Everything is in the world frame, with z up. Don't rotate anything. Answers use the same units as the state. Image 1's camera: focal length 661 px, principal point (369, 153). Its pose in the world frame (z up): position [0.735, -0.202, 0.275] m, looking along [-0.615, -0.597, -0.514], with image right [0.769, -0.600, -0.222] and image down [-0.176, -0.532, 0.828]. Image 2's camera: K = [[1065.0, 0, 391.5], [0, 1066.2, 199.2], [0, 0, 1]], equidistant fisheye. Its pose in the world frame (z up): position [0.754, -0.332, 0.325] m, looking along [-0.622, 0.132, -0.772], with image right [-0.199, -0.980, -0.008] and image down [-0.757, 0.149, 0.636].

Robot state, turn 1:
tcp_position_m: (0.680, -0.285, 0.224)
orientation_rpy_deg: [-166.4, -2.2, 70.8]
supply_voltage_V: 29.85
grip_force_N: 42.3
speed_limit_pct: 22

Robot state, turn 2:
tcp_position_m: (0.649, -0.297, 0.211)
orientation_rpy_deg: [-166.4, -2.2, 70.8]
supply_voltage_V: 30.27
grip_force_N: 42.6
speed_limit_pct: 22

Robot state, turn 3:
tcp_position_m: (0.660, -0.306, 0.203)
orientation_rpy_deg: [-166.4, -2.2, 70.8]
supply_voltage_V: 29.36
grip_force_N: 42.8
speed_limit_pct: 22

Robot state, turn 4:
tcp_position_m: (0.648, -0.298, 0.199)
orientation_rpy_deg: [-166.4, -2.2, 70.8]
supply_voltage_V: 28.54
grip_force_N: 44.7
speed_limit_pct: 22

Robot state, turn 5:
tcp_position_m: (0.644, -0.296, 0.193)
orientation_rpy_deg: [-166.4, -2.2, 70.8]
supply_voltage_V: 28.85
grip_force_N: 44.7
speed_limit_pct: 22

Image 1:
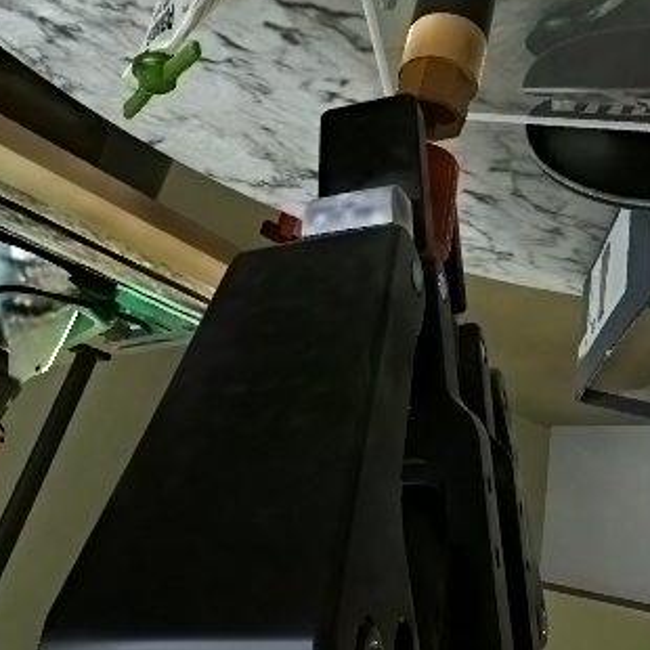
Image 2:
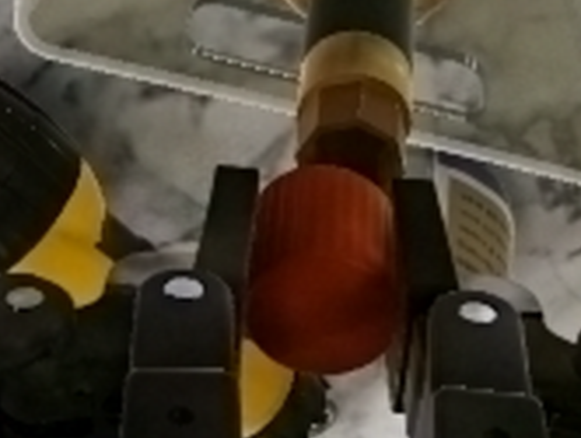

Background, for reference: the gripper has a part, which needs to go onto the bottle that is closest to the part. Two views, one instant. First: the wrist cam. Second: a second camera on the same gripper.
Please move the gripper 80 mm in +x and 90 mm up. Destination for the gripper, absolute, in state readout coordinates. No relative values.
(0.724, -0.296, 0.283)
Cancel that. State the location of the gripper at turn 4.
(0.648, -0.298, 0.199)
